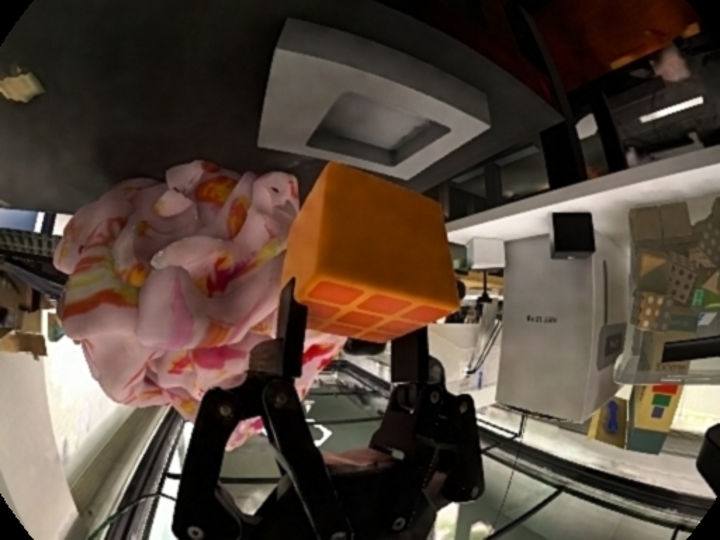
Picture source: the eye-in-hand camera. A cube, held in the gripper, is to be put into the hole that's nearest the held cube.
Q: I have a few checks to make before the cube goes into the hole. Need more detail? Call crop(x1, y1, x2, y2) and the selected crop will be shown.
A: crop(220, 0, 630, 410)
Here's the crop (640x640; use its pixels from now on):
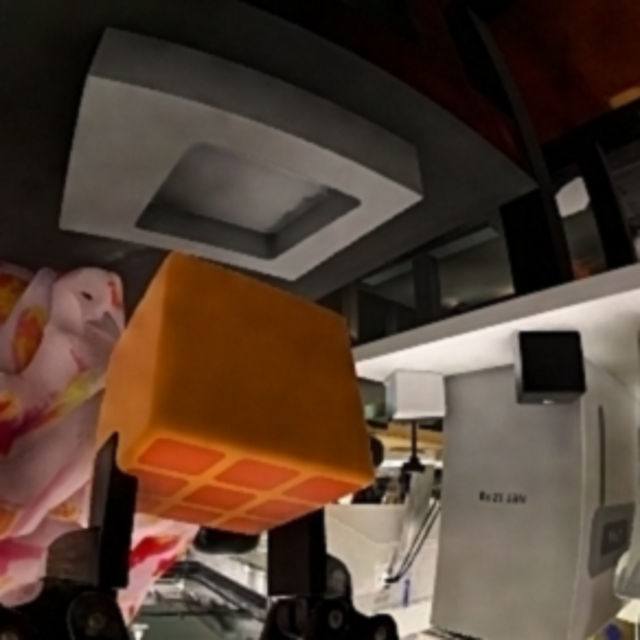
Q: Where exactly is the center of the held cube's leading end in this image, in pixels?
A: (220, 332)
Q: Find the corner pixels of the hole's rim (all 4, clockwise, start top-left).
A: (180, 135), (363, 201), (278, 263), (134, 228)
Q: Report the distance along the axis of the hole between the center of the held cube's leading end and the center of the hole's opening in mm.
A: 43.2 mm
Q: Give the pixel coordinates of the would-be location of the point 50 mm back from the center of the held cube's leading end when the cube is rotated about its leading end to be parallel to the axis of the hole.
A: (208, 490)
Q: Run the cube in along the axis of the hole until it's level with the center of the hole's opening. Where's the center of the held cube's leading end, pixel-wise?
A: (228, 219)
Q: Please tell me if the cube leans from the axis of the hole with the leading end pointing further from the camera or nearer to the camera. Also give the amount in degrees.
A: further, 23 deg
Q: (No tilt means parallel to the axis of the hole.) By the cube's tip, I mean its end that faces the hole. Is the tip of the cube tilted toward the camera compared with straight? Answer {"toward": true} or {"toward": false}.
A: {"toward": false}
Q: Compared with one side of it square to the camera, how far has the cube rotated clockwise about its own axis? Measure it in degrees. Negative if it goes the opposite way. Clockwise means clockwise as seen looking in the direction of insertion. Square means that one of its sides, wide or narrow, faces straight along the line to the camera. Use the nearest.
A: 21
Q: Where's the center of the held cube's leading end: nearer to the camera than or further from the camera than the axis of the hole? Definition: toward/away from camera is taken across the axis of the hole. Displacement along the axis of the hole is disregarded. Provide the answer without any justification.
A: further
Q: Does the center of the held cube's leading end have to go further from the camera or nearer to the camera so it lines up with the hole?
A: nearer
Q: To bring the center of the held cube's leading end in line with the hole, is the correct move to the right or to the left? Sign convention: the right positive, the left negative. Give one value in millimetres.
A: 3.8
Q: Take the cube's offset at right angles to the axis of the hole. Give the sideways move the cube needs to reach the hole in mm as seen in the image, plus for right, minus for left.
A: +3.8 mm
